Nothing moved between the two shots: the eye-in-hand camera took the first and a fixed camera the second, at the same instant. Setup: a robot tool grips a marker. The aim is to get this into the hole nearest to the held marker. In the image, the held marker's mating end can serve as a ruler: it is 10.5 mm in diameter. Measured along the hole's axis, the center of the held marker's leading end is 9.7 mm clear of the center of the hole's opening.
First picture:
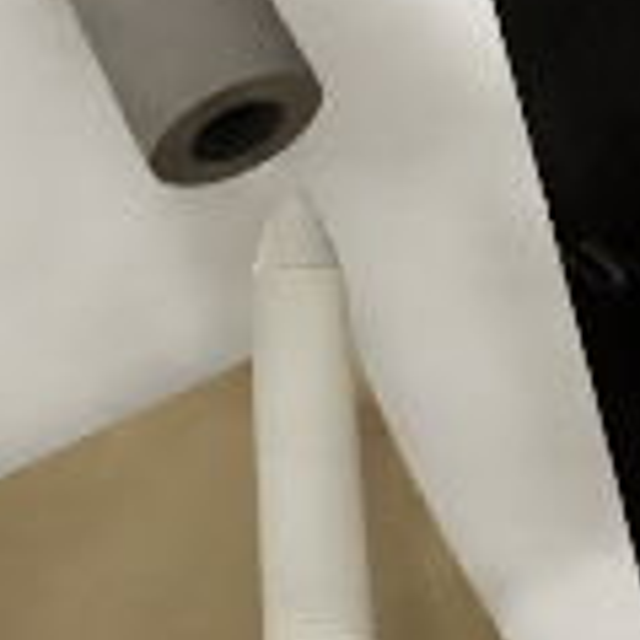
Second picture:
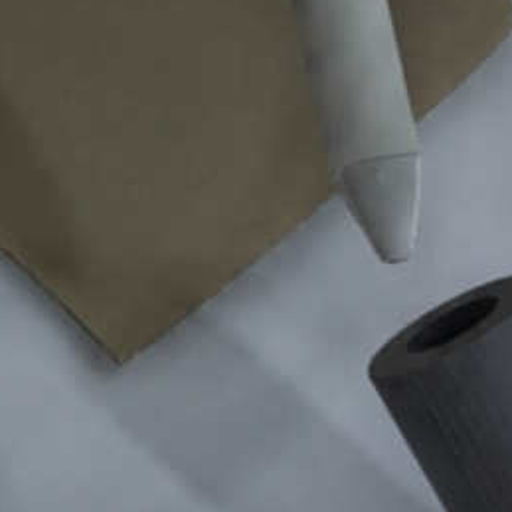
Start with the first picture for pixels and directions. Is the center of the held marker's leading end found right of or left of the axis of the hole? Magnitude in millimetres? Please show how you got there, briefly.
Leading end at (293,193), hole at (237,132)
Gap along the axis ≈ 9.7 mm
Pushed straight in, it lands at (255,126)
Its miss has a component of 18.6 px right
Scale that way ≈ 8.66 px/mm
Offset = 18.6 / 8.66 = 2.1 mm
Answer: 2.1 mm right
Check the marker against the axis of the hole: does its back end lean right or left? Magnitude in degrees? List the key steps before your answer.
Leading end at (293,193)
30 mm back along its center line: (308,448)
If it were straight, that would be at (422,417)
The difference has a component of 114.2 px left
At about 9.72 px/mm, that's 114.2 / 9.72 = 11.7 mm
Its back end leans asin(11.7 / 30) = 23° that way, so its leading end points right
Answer: 23° left
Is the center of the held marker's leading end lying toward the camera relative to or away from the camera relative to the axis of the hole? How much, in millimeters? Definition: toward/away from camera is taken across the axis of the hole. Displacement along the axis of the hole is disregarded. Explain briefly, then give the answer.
The first picture: leading end at (293,193), hole at (237,132)
The second picture: leading end at (396,261), hole at (451,324)
Let g be the gap along the axis, d the offset away from the first picture's camera, and s the offset to the right in the first picture
s ≈ 2.2 mm
In the first picture it looks 9.0 mm out along the axis: 0.89 g + 0.45 d = 9.0
In the second picture it looks -2.0 mm across the axis (right is positive): -0.8 d - 0.61 s = -2.0
Solving: g = 9.7 mm, d = 0.8 mm
Answer: 0.8 mm away
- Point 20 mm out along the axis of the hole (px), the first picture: (316,274)
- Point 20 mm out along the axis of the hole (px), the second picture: (367,171)
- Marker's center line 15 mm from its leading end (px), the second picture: (368,131)
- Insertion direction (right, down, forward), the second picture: [0.47, 0.86, 0.21]
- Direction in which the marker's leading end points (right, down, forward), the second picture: [0.22, 0.97, -0.08]
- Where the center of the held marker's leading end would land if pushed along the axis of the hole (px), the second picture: (437,335)
